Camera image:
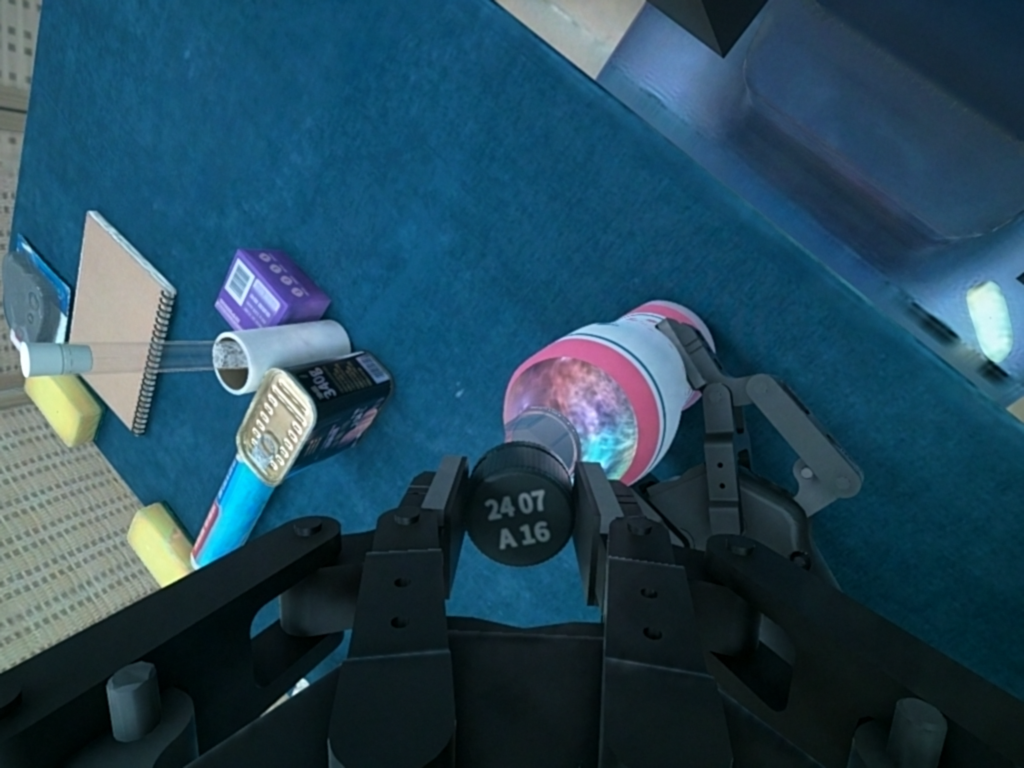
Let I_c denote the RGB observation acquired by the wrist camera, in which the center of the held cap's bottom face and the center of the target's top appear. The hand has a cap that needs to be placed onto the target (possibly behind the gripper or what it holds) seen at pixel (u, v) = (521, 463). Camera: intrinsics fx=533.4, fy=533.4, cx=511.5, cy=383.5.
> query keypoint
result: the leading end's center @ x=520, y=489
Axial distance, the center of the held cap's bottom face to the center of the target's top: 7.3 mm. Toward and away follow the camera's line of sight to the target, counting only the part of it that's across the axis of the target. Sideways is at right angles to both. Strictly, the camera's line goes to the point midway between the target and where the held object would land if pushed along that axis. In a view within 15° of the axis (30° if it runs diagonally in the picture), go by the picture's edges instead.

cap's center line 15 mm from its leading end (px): x=519, y=513
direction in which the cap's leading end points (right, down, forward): [0.02, -0.25, 0.97]
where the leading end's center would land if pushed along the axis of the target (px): x=530, y=479

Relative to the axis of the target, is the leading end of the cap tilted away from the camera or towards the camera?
away

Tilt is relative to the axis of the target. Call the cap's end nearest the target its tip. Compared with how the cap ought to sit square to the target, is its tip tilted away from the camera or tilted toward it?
Away from the camera

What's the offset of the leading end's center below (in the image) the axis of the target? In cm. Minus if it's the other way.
0.58

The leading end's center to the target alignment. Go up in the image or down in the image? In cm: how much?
up, 0.58 cm

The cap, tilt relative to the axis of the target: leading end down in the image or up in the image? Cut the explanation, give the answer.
up

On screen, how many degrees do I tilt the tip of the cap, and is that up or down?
18°, down
